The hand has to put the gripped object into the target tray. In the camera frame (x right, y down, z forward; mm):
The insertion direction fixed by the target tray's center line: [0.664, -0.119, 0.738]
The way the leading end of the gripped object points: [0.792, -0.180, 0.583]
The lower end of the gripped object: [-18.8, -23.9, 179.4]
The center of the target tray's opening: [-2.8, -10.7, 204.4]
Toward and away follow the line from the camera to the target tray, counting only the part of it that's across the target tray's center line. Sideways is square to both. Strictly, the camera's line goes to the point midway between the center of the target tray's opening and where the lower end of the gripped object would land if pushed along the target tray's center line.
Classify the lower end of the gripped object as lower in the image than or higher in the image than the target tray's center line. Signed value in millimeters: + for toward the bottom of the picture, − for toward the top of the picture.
-16.7
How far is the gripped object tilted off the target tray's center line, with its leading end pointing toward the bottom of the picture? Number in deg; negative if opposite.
-4
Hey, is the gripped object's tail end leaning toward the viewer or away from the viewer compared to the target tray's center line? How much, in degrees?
Away, 11 degrees
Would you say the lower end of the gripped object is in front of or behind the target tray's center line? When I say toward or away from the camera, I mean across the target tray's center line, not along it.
In front
